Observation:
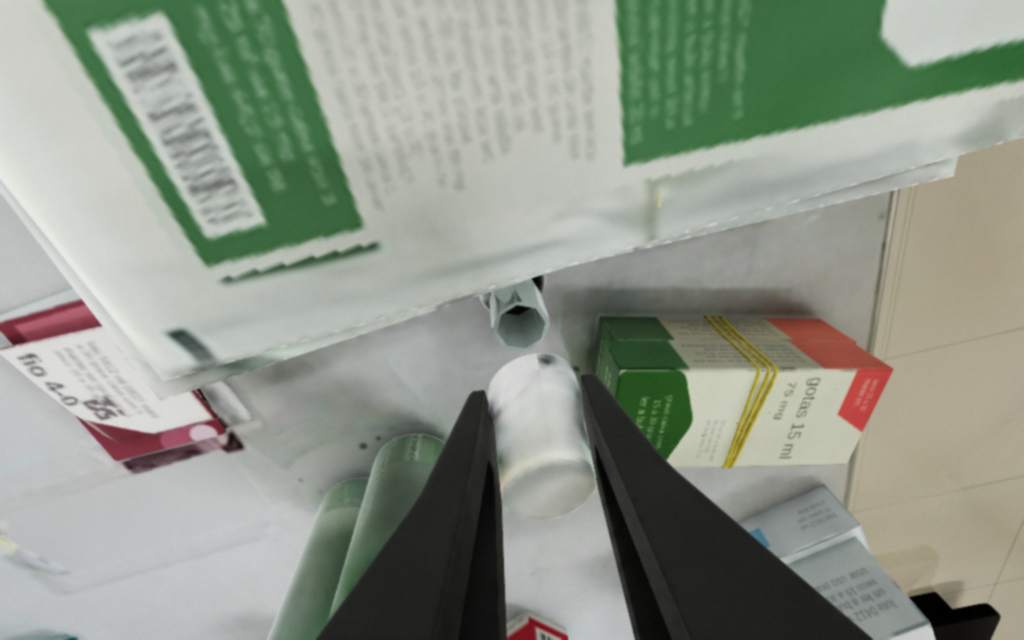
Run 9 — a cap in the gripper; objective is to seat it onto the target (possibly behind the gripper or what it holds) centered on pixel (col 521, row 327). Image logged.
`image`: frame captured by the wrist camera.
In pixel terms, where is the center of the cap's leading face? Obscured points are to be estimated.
(531, 387)
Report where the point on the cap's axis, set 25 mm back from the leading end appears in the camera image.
(545, 472)
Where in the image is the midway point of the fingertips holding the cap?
(535, 398)
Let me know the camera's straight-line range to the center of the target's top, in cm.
13.0 cm
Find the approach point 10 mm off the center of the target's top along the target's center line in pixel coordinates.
(524, 344)
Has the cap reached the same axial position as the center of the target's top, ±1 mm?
no
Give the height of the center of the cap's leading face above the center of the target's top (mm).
27.6 mm
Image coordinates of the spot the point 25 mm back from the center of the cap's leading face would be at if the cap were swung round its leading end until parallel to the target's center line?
(545, 463)
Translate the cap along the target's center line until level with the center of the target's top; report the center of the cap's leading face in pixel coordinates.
(521, 333)
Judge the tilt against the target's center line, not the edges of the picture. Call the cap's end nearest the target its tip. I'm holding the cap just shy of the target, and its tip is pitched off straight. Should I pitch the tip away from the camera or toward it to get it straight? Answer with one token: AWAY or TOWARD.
AWAY
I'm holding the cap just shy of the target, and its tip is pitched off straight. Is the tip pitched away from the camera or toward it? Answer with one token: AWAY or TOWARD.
TOWARD
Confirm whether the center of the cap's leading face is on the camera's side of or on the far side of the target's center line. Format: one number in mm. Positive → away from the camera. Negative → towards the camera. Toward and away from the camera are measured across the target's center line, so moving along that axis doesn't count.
2.0
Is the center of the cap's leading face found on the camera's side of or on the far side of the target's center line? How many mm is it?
far side, 2.0 mm
